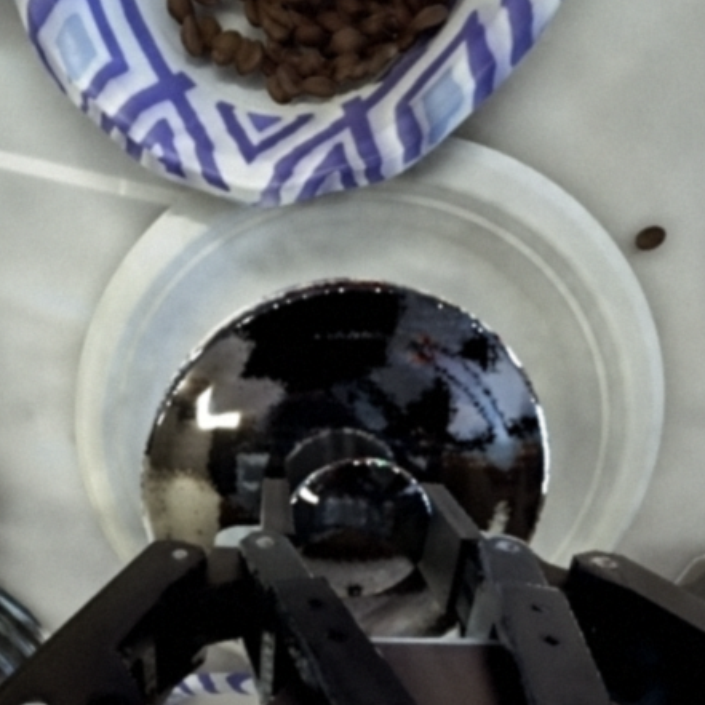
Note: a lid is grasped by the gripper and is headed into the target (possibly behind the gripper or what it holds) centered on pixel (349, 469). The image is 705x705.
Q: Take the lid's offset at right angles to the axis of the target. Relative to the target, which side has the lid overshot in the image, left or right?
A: Left
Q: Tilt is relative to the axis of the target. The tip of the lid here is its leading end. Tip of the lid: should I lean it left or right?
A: Right.
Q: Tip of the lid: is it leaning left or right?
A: Left.
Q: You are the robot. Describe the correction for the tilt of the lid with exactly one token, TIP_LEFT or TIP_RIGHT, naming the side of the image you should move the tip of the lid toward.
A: TIP_RIGHT
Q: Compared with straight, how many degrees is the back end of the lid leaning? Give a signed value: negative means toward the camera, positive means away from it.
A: -5°
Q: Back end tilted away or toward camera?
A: toward
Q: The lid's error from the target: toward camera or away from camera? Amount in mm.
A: Toward camera, 9.2 mm.
